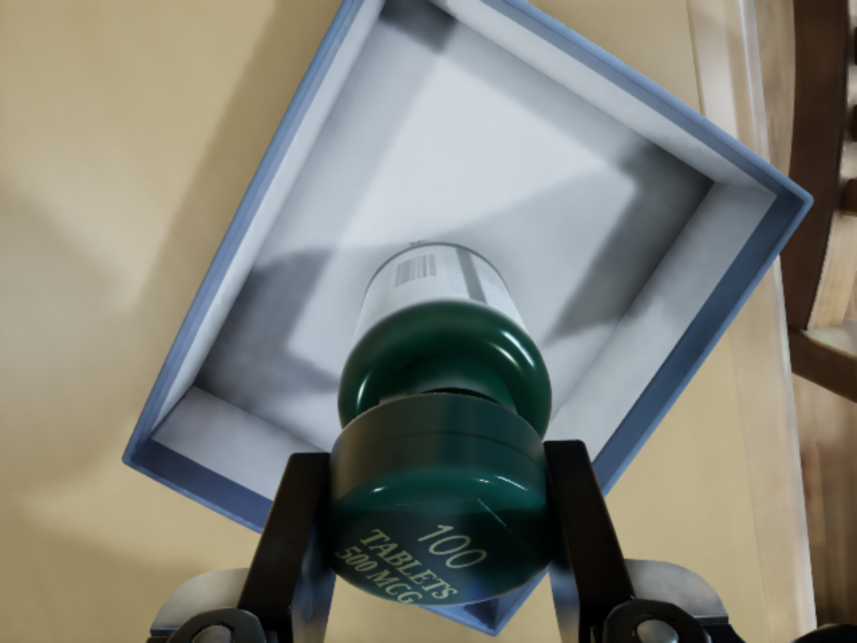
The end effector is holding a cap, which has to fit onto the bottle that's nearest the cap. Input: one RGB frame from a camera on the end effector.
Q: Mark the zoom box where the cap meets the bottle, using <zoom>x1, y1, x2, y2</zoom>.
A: <zoom>250, 220, 650, 620</zoom>
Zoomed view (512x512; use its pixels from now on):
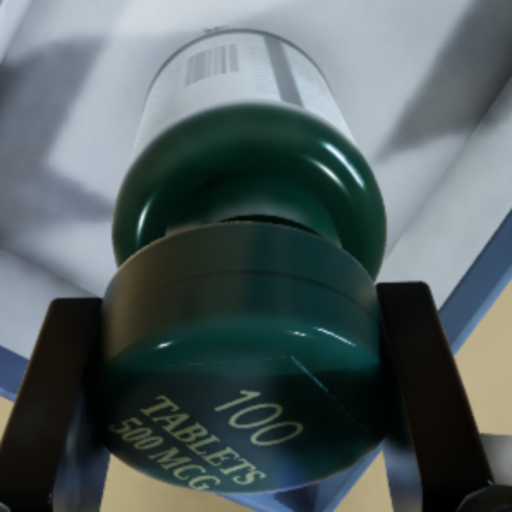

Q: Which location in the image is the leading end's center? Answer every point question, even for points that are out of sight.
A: (240, 313)

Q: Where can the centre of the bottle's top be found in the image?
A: (255, 307)

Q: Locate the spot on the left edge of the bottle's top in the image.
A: (155, 313)

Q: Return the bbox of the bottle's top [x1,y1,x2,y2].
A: [156, 214, 356, 392]

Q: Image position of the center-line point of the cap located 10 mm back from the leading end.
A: (241, 373)

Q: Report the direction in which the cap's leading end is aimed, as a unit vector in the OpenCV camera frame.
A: [-0.01, -0.64, 0.76]

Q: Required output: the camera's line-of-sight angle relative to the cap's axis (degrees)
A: 52

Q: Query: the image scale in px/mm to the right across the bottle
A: 6.5

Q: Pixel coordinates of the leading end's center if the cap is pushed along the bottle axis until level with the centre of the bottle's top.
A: (238, 285)

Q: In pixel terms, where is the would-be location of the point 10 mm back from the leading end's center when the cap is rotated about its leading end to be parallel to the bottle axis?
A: (242, 351)

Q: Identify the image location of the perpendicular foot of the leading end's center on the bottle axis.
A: (258, 336)

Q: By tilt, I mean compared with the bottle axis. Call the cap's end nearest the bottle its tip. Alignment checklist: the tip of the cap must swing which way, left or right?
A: left

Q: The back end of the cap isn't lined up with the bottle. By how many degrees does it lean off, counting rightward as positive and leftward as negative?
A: -2°

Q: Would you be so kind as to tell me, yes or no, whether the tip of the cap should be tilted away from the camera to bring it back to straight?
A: Yes

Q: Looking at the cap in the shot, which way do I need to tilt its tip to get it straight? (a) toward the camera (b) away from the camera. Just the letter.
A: b

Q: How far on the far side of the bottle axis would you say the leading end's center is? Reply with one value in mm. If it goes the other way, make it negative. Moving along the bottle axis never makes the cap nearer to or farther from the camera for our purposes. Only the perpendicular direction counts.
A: -4

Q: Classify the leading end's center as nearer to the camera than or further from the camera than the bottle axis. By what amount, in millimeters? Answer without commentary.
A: 4 mm nearer
